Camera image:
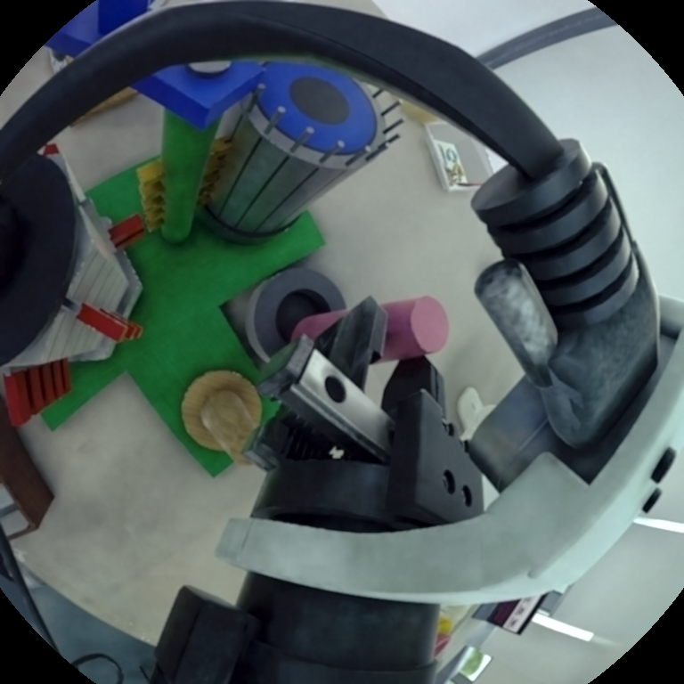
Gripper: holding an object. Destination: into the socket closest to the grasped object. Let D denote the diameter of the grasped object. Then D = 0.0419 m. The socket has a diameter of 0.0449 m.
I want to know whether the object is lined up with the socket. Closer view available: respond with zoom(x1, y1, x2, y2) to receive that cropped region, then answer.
zoom(210, 180, 480, 450)
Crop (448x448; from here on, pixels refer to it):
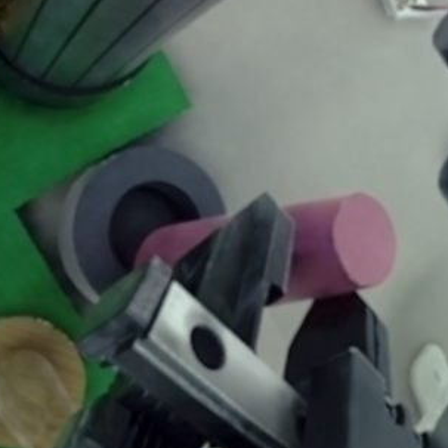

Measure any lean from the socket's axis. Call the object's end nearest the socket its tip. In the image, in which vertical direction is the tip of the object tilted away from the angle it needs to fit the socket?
Down

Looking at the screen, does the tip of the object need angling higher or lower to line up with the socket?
Higher

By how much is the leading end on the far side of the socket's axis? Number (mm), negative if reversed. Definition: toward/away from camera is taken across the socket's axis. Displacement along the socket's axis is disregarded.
7

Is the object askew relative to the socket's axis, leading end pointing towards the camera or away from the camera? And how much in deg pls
1° away

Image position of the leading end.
(179, 274)

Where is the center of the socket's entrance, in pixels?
(157, 232)

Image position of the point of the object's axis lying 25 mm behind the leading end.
(208, 268)

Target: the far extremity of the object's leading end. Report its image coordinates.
(221, 273)

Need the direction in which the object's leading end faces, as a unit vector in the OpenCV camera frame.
[-0.52, 0.09, 0.85]

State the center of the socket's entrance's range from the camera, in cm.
20.9 cm

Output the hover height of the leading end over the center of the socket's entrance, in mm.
7

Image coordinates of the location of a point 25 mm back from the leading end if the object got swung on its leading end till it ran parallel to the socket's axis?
(210, 277)

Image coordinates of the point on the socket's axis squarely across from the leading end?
(165, 231)

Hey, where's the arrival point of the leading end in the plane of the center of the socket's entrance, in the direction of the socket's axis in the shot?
(171, 273)
